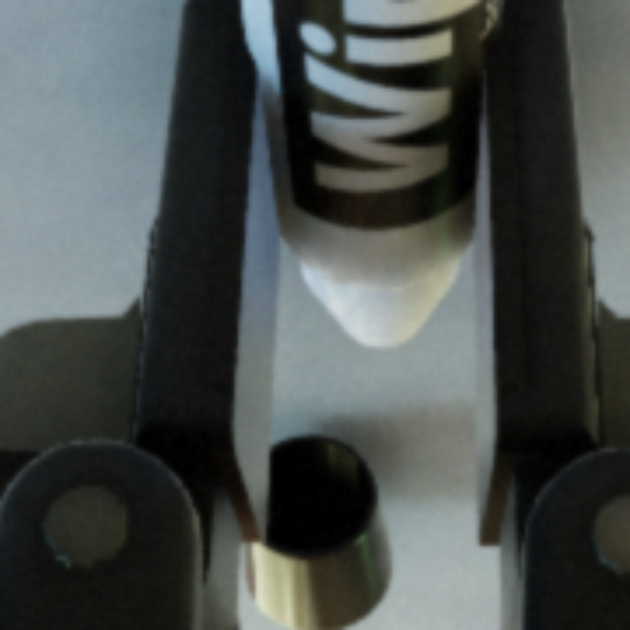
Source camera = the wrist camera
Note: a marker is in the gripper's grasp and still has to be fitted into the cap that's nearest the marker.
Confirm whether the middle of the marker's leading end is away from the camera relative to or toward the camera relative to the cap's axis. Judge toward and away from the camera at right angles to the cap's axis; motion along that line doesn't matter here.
Away

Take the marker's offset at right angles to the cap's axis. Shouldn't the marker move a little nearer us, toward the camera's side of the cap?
Yes

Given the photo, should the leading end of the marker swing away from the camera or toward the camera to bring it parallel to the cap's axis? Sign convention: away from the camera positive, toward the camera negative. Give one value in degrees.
0

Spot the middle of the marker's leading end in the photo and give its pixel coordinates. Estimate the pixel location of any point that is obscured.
(382,311)

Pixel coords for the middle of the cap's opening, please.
(309,494)

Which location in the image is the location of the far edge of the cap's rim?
(306,440)

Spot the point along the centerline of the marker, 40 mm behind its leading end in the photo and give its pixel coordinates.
(373,16)

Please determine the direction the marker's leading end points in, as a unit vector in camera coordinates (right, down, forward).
[0.04, 0.66, 0.75]

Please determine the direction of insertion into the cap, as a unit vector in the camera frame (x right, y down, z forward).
[0.03, 0.67, 0.74]

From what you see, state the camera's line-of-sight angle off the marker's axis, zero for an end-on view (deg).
32°

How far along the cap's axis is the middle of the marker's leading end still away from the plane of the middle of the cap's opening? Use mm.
37 mm

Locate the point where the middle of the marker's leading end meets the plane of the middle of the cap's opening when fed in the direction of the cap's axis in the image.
(384,479)

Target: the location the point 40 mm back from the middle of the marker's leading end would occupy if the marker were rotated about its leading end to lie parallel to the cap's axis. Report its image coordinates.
(376,13)
